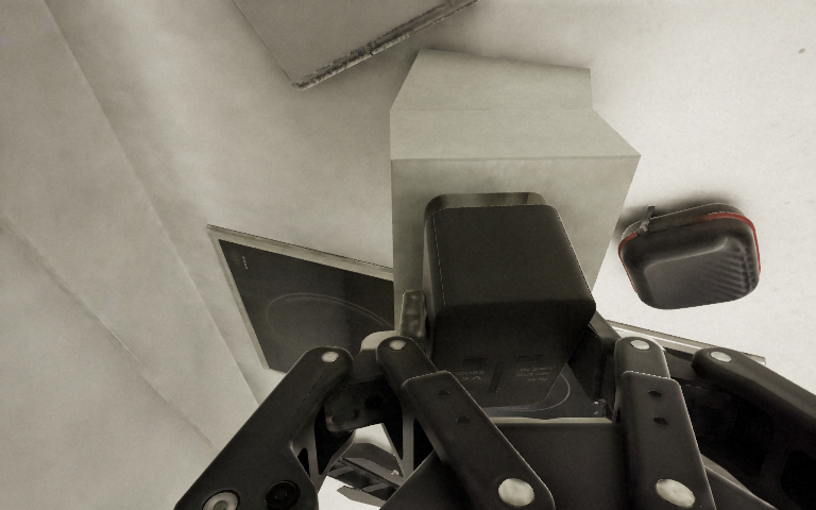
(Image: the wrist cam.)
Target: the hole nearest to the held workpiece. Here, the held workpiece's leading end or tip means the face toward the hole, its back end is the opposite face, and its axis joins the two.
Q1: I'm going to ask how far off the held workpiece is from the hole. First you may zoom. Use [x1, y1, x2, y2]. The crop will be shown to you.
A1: [300, 120, 630, 450]
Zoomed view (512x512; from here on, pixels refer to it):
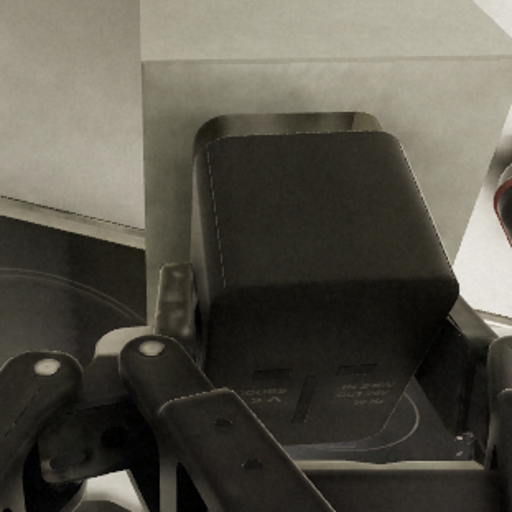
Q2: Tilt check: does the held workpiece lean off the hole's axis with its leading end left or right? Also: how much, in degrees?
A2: right, 2°
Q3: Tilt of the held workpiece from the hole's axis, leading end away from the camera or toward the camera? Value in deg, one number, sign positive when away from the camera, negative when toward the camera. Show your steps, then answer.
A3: Leading end at (281, 238)
30 mm back along its center line: (302, 339)
If it were straight, that would be at (304, 325)
The difference has a component of 15.0 px away from the camera
At about 2.86 px/mm, that's 15.0 / 2.86 = 5.2 mm
Its back end leans asin(5.2 / 30) = 10° that way, so its leading end points toward the camera
Answer: -10
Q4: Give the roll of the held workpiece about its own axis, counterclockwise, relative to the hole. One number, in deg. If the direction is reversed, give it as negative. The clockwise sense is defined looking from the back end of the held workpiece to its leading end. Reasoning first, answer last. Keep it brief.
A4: Across its leading end, its midline runs from (190, 242) to (371, 234)
Matched to the hole, that would run from (190, 241) to (371, 235)
So it's rolled about 1° counterclockwise
Answer: 1
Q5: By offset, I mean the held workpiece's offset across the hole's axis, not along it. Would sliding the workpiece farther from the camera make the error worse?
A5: No
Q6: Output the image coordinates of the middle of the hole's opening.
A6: (276, 230)
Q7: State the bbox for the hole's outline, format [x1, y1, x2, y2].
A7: [187, 111, 390, 324]
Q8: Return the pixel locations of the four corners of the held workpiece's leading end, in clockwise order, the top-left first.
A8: (194, 134), (409, 126), (343, 313), (187, 320)
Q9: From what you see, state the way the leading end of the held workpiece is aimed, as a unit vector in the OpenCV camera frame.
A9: [-0.05, -0.75, 0.66]
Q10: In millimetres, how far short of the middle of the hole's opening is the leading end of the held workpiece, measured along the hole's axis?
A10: 12.6 mm
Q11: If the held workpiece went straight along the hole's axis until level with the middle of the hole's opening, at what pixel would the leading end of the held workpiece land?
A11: (273, 208)
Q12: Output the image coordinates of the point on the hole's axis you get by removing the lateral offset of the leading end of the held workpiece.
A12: (284, 261)
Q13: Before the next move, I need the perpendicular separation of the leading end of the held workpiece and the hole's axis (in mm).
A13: 8.2 mm
